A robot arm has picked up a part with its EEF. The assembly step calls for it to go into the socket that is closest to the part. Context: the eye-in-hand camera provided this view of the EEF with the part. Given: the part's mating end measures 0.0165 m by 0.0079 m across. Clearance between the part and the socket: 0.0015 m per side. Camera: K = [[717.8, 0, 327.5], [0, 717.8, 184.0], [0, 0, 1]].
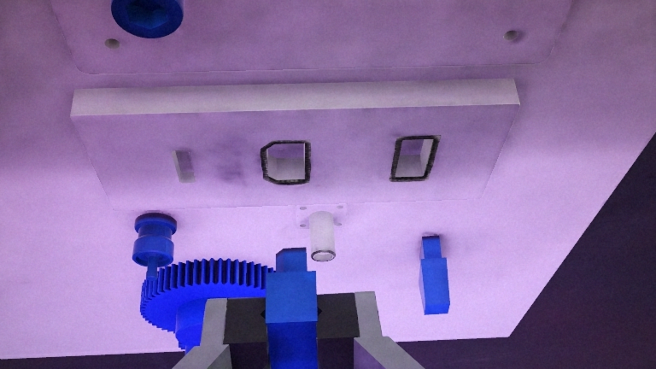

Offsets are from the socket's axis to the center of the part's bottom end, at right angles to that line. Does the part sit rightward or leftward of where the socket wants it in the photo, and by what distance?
Rightward, 0.7 mm
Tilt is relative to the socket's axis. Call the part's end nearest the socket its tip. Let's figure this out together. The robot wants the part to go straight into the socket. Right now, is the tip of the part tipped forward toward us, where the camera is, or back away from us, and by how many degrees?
Back away from us, 18 degrees.
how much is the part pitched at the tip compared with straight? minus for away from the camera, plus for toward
-18°
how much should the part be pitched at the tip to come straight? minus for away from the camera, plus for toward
+18°
